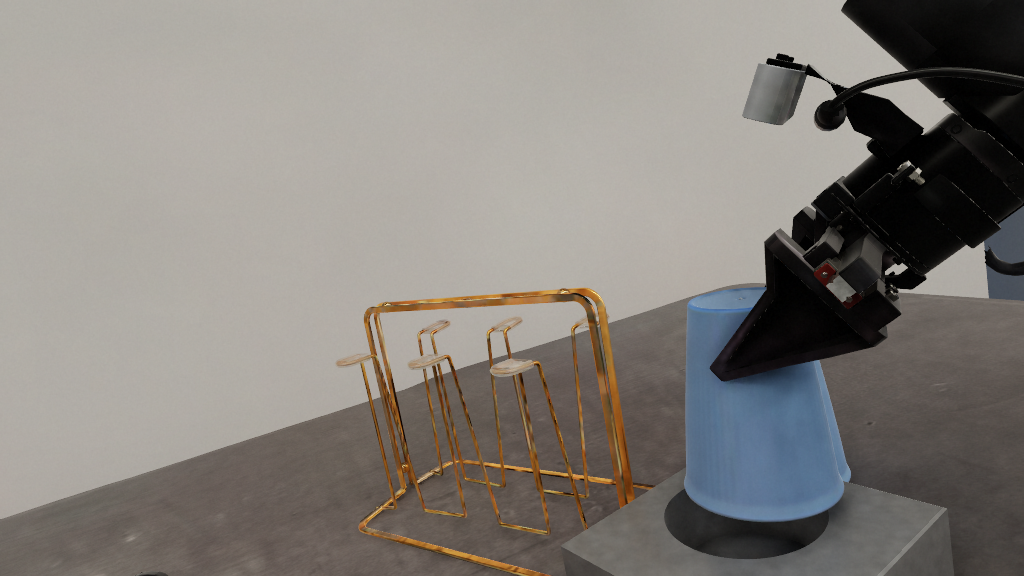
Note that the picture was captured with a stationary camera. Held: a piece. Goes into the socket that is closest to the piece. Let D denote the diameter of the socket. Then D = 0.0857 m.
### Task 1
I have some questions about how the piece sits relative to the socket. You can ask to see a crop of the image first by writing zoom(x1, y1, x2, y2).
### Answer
zoom(600, 156, 1020, 576)
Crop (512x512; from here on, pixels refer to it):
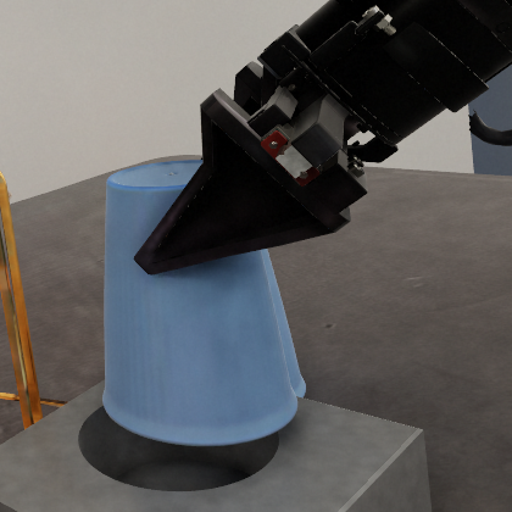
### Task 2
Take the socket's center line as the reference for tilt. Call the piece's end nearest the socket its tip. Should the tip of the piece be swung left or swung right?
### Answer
It should be swung right.
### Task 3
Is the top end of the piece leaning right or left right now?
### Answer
Right
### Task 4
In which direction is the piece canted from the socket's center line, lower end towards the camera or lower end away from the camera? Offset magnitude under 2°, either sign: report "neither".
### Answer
neither
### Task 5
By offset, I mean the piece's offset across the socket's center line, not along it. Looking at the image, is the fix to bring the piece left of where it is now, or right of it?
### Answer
The fix is to bring it left.
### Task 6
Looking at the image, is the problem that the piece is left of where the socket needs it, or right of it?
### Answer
It's right of it.
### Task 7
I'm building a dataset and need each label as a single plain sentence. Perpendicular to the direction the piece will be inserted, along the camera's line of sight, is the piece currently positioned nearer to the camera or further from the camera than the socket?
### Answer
It is positioned further from the camera.
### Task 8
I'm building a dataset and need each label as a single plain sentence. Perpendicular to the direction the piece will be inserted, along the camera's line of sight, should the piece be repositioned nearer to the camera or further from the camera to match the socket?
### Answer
It should be repositioned nearer to the camera.
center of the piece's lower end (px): [196, 399]
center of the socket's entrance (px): [174, 434]
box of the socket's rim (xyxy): [78, 388, 279, 491]
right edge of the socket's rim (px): [277, 430]
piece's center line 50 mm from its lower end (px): [184, 296]
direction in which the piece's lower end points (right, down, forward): [0.16, 0.98, 0.15]
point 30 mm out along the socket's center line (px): [164, 372]
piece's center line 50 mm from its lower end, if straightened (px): [180, 297]
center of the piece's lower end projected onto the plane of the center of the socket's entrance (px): [198, 419]
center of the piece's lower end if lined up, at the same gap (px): [170, 413]
